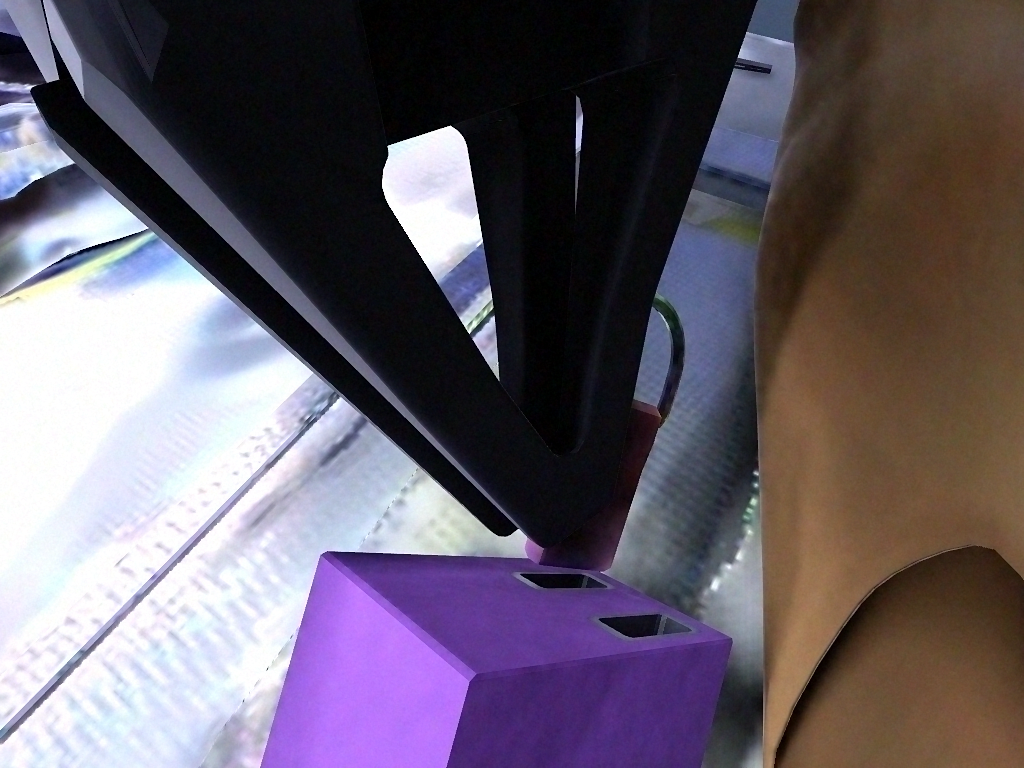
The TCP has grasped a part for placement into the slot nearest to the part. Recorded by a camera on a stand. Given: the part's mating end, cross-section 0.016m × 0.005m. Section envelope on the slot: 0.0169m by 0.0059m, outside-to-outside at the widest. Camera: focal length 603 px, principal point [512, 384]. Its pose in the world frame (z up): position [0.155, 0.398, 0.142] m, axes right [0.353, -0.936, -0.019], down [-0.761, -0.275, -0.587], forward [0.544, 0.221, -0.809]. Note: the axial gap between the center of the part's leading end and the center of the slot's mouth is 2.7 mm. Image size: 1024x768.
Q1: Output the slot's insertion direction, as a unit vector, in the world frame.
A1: [-0.85, -0.03, -0.53]
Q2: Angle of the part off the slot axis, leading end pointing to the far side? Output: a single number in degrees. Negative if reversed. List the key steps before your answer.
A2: If it were straight, the part would be seen about 78° from end-on
It's seen about 75° from end-on
Its rear end leans 78 - 75 = 3° to the near side, so its leading end points to the far side
=> +3
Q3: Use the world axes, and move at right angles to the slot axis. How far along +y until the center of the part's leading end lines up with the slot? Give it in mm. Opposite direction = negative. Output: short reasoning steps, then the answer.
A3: Move right ≈ 0.5 mm, along [0.05, -1.00, -0.03]
Move to the far side ≈ 0.1 mm, along [0.53, 0.06, -0.85]
y: 0.5 × -1.0 + 0.1 × 0.06 = -0.5 mm
=> -0.5
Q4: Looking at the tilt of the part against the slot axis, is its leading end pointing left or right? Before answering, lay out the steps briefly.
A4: Leading end at [566, 563]
10 mm back along its center line: [585, 505]
If it were straight, that would be at [582, 504]
The difference has a component of 3.1 px right
At about 6.2 px/mm, that's 3.1 / 6.2 = 0.5 mm
Its rear end leans asin(0.5 / 10) = 3° that way, so its leading end points left
=> left
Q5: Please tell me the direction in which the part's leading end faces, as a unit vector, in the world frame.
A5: [-0.83, 0.03, -0.56]
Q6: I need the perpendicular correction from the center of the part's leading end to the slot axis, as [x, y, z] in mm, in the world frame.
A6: [0.1, -0.5, -0.1]
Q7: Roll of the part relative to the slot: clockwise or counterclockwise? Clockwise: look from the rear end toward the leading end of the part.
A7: clockwise
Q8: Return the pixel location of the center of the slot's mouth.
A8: [565, 580]
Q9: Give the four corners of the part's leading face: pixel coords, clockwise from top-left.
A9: [520, 553], [592, 561], [611, 574], [537, 566]
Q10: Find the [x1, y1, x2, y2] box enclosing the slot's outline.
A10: [517, 573, 610, 588]
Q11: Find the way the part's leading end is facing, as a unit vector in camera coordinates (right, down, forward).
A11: [-0.31, 0.95, 0.01]
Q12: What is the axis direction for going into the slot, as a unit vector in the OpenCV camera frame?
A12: [-0.26, 0.96, -0.04]
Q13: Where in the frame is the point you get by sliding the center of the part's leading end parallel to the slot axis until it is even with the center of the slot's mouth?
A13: [562, 579]
